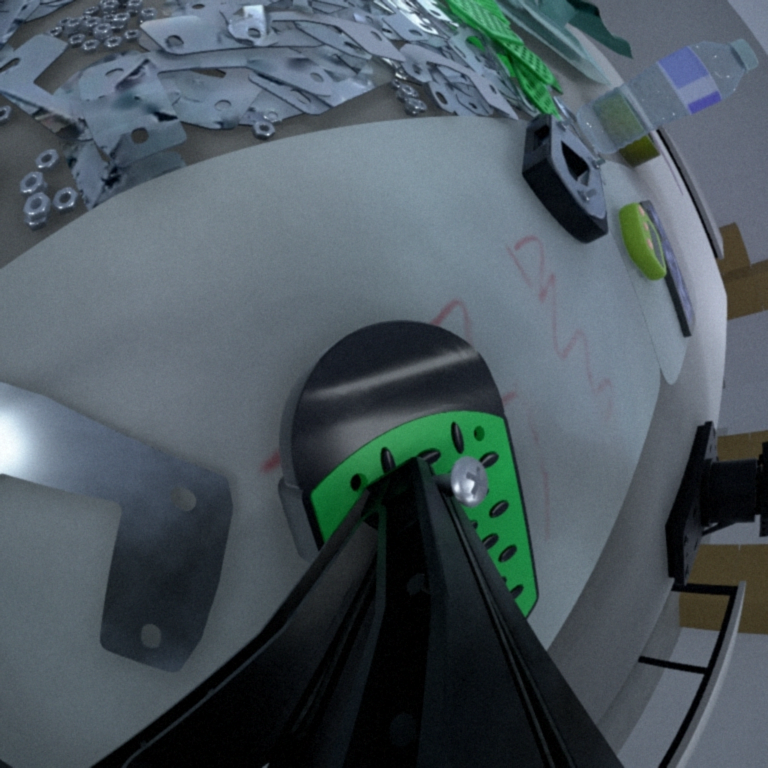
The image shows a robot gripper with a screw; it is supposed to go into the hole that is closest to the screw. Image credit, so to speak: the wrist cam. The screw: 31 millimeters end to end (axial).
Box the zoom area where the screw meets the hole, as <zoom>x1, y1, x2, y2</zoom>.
<zoom>330, 420, 490, 580</zoom>
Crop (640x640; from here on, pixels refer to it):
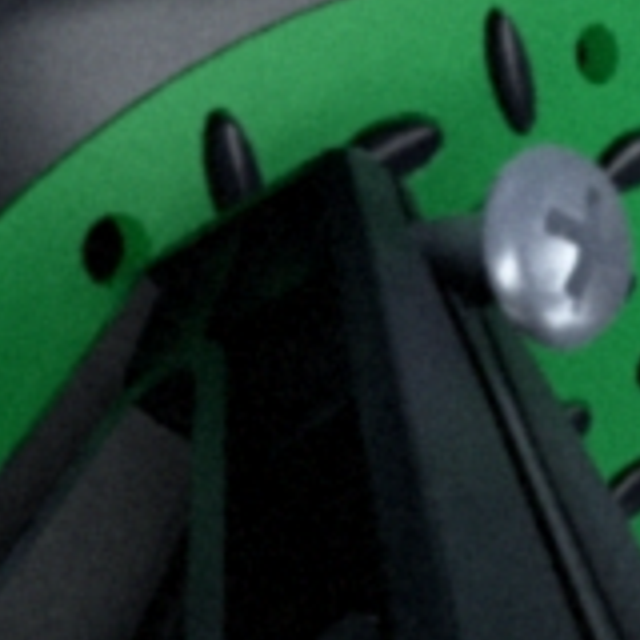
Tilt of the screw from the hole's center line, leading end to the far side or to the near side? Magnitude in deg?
2 degrees to the near side
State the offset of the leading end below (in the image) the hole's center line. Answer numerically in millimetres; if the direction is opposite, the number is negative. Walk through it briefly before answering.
Leading end at (141, 302), hole at (117, 252)
Gap along the axis ≈ 2.1 mm
Pushed straight in, it lands at (123, 298)
Its miss has a component of 44.1 px toward the bottom of the picture
Scale that way ≈ 18.25 px/mm
Offset = 44.1 / 18.25 = 2.4 mm
So: +2.4
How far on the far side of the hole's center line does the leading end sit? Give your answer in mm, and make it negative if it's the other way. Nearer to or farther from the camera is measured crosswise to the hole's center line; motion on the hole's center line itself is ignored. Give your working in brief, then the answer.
Leading end at (141, 302), hole at (117, 252)
Gap along the axis ≈ 2.1 mm
Pushed straight in, it lands at (123, 298)
Its miss has a component of 14.1 px to the far side
Scale that way ≈ 16.3 px/mm
Offset = 14.1 / 16.3 = 0.9 mm
So: +0.9
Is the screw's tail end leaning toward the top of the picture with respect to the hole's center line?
Yes
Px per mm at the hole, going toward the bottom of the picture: 18.3
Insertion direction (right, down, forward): [-0.52, 0.16, 0.84]
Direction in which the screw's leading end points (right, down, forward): [-0.57, 0.30, 0.76]
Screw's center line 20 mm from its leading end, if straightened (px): (370, 345)
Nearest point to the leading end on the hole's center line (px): (135, 255)
